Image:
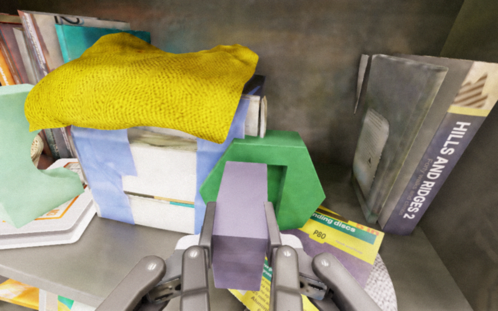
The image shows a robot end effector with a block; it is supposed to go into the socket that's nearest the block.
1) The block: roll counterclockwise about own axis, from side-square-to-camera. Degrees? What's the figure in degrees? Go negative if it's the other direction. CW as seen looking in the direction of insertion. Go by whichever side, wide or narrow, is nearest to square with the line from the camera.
3
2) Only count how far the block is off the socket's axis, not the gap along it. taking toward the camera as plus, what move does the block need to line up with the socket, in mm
-20.2 mm
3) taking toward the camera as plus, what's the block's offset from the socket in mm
+20.2 mm
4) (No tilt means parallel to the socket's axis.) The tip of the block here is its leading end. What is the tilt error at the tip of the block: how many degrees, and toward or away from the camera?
6° toward the camera
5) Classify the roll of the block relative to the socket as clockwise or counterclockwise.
counterclockwise
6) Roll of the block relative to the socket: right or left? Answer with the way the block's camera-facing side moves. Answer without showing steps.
left
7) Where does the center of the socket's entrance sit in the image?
(263, 194)
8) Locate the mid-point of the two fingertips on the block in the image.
(239, 210)
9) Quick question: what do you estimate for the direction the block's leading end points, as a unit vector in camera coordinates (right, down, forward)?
[0.06, -0.58, 0.81]
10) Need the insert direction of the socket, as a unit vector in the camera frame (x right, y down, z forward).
[-0.01, -0.49, 0.87]
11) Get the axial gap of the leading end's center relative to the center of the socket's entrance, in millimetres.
18.0 mm
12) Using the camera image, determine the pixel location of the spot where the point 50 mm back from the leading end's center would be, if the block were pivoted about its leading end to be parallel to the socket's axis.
(245, 232)
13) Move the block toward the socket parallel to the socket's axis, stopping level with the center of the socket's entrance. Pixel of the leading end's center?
(245, 180)
